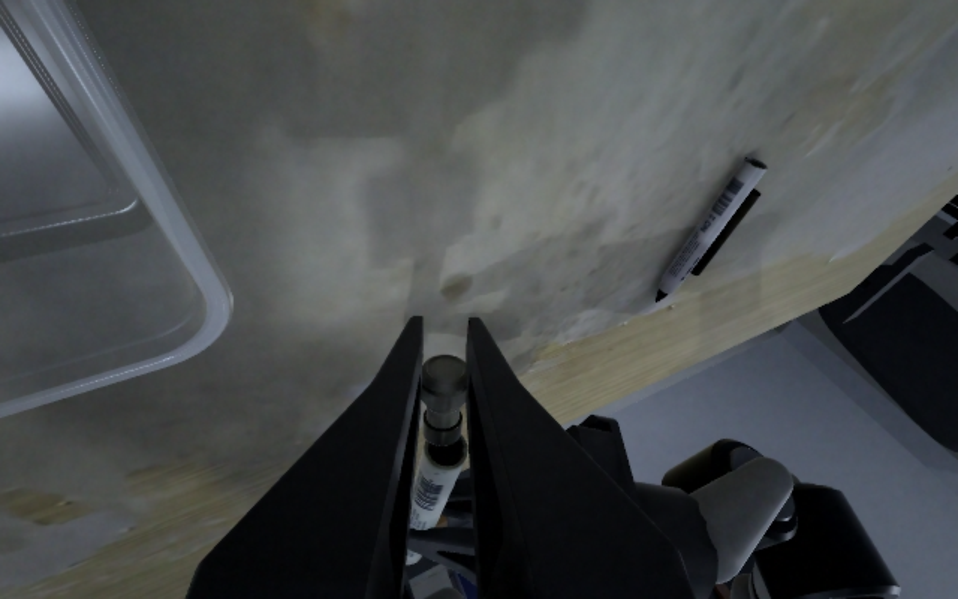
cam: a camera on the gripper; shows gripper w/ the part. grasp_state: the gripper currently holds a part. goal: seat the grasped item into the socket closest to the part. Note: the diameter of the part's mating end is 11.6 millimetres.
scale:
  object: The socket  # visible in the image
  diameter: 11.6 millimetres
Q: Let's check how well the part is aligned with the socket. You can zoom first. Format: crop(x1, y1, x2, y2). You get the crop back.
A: crop(320, 320, 520, 520)
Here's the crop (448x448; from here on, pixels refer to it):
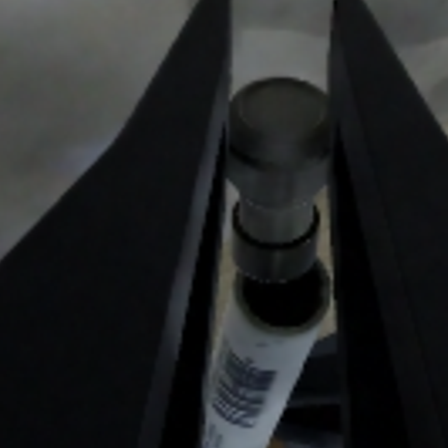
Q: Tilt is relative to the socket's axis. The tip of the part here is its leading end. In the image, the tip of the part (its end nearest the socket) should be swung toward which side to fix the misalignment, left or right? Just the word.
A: left
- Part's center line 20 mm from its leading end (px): (280, 135)
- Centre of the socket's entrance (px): (283, 286)
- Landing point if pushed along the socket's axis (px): (258, 297)
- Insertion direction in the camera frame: [-0.22, 0.68, 0.70]
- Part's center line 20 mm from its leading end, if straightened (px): (300, 170)
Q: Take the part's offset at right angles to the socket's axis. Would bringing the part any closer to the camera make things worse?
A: Yes
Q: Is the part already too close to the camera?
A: Yes
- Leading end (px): (273, 250)
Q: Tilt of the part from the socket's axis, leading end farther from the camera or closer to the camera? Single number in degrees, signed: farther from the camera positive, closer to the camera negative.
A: -13
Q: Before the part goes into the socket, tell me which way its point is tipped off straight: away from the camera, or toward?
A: Toward
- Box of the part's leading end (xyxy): [230, 218, 317, 284]
